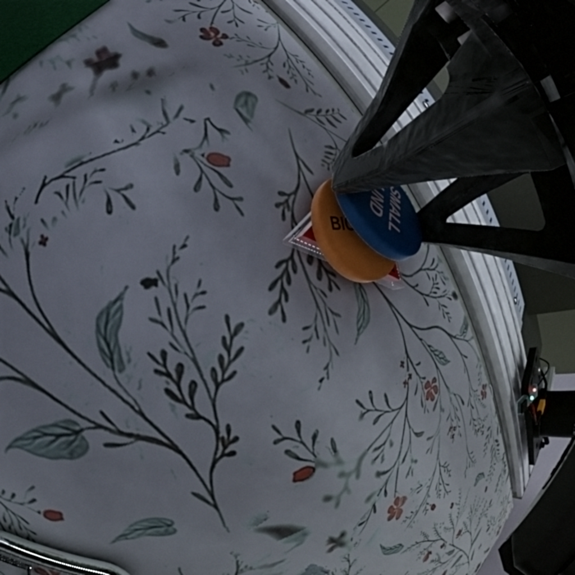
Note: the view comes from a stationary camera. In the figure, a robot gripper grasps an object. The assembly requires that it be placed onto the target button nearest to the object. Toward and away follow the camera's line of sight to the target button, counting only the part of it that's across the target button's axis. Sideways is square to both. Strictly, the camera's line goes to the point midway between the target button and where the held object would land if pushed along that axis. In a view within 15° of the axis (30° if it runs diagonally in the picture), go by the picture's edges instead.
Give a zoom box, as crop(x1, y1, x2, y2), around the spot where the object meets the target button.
crop(240, 80, 500, 340)
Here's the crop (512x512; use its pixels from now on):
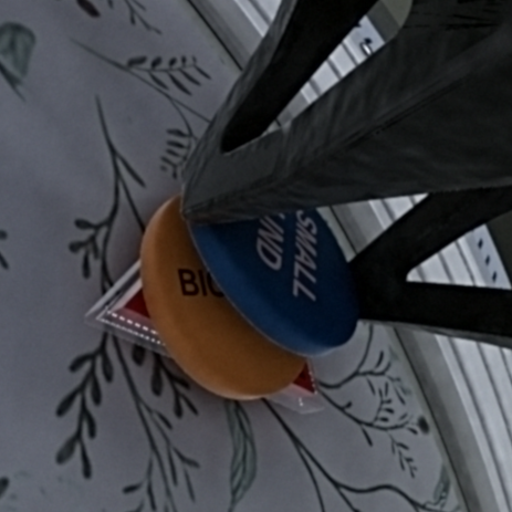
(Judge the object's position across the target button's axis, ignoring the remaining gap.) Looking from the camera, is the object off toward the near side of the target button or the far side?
Far side
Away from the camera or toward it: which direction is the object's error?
Away from the camera.
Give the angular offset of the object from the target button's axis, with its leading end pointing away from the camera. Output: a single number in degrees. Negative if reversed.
-8
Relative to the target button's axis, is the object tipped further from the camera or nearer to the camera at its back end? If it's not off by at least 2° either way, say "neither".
Further
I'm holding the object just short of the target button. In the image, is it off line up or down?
up
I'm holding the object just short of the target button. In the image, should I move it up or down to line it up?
down
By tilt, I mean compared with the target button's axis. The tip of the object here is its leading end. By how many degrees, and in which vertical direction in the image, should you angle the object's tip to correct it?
9° up
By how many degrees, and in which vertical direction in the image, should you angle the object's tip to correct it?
9° up
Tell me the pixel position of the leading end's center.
(269, 253)
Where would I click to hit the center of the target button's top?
(245, 285)
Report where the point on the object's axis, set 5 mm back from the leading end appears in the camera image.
(286, 241)
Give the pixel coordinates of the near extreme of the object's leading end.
(209, 275)
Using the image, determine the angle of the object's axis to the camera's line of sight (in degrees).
62
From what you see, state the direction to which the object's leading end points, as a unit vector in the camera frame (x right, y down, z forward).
[-0.53, 0.34, 0.78]
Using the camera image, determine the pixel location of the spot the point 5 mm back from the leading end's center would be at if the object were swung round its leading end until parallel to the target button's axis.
(287, 245)
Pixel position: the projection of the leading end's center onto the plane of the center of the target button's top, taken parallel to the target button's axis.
(246, 264)
